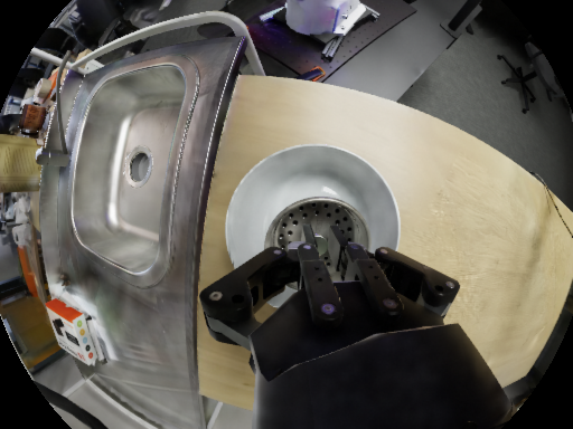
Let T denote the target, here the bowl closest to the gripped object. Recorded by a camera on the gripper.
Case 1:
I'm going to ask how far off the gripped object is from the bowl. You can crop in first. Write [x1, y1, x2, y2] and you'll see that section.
[110, 90, 440, 420]
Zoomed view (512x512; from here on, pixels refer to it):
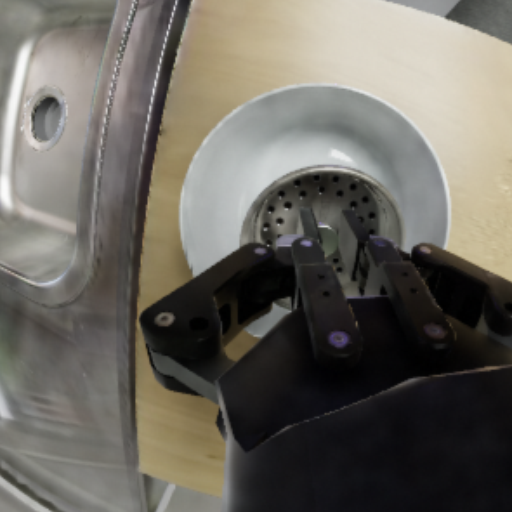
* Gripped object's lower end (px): (320, 228)
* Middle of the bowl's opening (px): (317, 225)
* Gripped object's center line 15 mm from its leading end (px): (322, 241)
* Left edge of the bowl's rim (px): (182, 222)
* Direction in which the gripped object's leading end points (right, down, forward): [0.04, -0.33, 0.94]
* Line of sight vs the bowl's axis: 11°
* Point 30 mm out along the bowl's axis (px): (319, 235)

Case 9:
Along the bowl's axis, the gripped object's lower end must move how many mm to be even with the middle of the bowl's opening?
Unclear from nearly end-on: roughly 12 to 33 mm. A side view would settle it.
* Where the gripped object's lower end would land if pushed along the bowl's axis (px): (318, 220)

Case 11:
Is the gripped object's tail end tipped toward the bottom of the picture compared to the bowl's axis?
Yes

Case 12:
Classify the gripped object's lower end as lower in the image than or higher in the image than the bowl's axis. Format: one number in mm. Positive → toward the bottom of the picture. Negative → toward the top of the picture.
-3

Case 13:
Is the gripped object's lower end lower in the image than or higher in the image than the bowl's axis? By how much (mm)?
3 mm higher

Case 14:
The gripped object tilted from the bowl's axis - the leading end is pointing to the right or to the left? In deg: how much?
3° left
